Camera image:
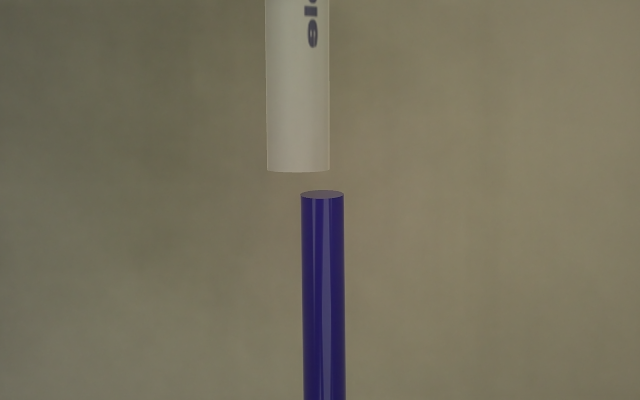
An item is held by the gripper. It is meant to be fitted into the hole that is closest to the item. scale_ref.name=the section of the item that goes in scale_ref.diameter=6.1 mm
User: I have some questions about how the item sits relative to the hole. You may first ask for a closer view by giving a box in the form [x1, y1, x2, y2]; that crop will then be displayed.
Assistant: [170, 60, 510, 400]
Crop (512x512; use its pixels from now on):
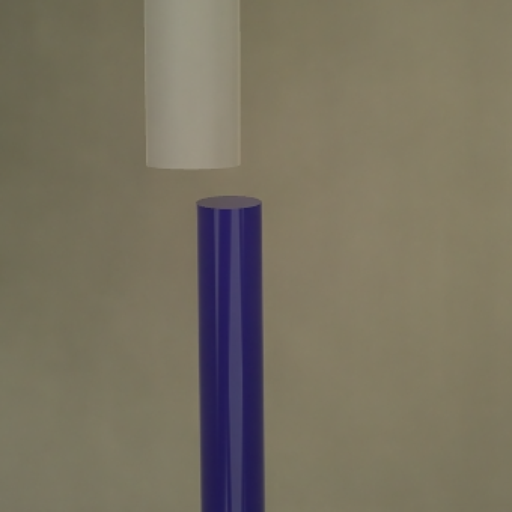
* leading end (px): (229, 202)
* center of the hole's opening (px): (193, 164)
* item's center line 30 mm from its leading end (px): (232, 503)
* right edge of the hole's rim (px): (232, 164)
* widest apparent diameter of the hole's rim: 78 px
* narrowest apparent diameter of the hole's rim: 7 px
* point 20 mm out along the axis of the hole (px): (194, 385)
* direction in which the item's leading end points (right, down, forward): [-0.01, -0.98, -0.21]
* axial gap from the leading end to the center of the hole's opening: 3.7 mm
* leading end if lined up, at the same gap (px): (193, 206)
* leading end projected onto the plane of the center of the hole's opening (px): (228, 161)
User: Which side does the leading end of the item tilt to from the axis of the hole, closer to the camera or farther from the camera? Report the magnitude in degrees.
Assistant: closer, 4.1°
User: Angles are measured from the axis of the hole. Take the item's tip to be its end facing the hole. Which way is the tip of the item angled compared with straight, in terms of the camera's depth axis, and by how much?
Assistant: Toward the camera, 4.1°
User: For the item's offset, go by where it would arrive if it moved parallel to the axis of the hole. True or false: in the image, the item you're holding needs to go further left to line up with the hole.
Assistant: True
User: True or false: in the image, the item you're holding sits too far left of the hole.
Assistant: False
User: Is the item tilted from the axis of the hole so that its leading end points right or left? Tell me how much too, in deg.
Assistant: left, 0.7°
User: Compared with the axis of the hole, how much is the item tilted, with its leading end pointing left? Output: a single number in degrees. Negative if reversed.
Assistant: 0.7
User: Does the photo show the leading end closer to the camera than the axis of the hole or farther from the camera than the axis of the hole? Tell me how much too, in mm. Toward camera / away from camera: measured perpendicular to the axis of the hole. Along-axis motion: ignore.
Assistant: farther, 2.8 mm
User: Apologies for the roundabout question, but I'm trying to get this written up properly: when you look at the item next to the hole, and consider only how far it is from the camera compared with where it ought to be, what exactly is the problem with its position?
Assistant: It's too far from the camera
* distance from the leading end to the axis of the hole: 4.3 mm
